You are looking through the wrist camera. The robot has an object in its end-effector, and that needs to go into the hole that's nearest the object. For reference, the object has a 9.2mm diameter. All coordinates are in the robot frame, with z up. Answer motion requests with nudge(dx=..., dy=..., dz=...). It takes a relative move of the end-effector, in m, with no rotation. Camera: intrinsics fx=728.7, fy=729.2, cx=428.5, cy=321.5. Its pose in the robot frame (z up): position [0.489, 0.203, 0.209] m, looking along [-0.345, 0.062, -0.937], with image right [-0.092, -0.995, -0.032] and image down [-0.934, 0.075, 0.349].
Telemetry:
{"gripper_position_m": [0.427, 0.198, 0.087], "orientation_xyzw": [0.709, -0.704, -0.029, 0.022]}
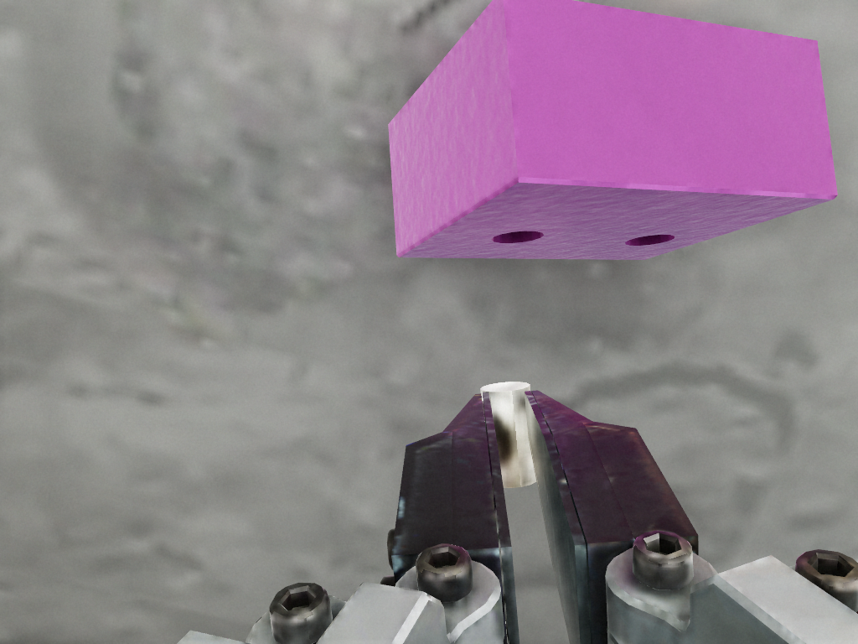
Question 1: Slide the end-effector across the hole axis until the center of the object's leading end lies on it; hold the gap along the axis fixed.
nudge(dx=-0.003, dy=-0.005, dz=-0.006)

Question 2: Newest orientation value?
[0.709, -0.704, -0.029, 0.022]
